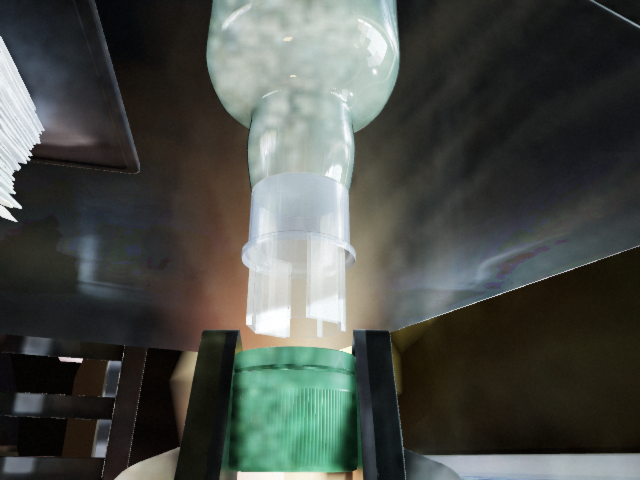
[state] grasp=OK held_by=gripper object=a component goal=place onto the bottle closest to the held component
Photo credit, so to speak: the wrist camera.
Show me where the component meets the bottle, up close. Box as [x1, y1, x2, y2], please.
[160, 200, 440, 480]
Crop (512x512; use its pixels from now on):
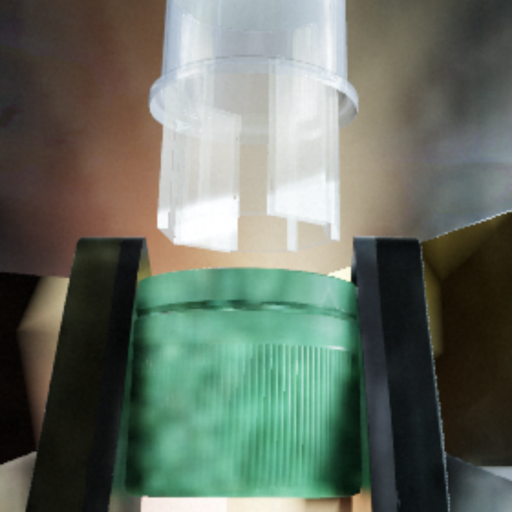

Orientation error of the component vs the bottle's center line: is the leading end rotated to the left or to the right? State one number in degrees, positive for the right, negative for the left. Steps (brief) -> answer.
Leading end at (247, 289)
20 mm back along its center line: (242, 485)
If it were straight, that would be at (242, 485)
The difference has a component of 0.3 px to the right
At about 9.7 px/mm, that's 0.3 / 9.7 = 0.0 mm
Its tail end leans asin(0.0 / 20) = 0° that way
So: 0

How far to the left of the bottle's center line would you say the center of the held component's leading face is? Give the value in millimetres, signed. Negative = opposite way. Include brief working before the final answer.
Leading end at (247, 289), bottle at (250, 233)
Gap along the axis ≈ 5.7 mm
Pushed straight on, it lands at (248, 239)
Its miss has a component of 2.3 px to the left
Scale that way ≈ 8.9 px/mm
Offset = 2.3 / 8.9 = 0.3 mm
So: 0.3

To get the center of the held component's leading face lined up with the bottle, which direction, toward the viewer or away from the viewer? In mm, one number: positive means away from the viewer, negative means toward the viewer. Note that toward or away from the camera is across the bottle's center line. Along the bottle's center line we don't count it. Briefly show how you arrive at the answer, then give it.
Leading end at (247, 289), bottle at (250, 233)
Gap along the axis ≈ 5.7 mm
Pushed straight on, it lands at (248, 239)
Its miss has a component of 5.4 px away from the viewer
Scale that way ≈ 2.02 px/mm
Offset = 5.4 / 2.02 = 2.7 mm
So: -2.7
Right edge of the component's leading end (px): (358, 291)
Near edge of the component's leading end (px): (247, 266)
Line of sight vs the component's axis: 80°
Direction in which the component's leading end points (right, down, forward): [0.00, -0.92, 0.39]
